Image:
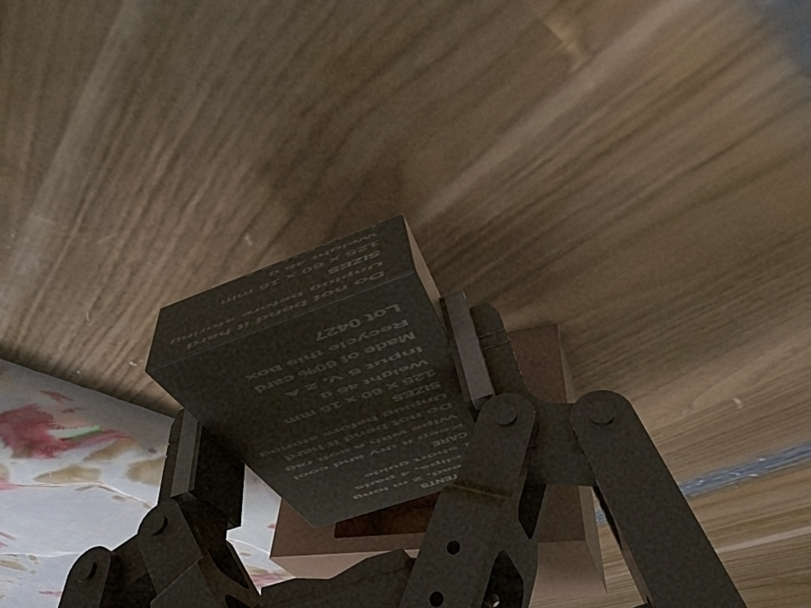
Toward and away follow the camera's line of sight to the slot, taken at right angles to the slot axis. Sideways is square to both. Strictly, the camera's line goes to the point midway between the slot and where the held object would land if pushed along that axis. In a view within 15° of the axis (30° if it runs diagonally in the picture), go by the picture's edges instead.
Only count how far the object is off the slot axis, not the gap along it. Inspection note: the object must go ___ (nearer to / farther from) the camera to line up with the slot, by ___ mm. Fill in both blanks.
Nearer to, 2.0 mm
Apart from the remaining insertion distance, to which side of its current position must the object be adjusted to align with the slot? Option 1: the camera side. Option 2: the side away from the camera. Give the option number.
1
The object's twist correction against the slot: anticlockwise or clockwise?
The twist correction is clockwise.
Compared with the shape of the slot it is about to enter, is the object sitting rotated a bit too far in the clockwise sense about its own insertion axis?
No
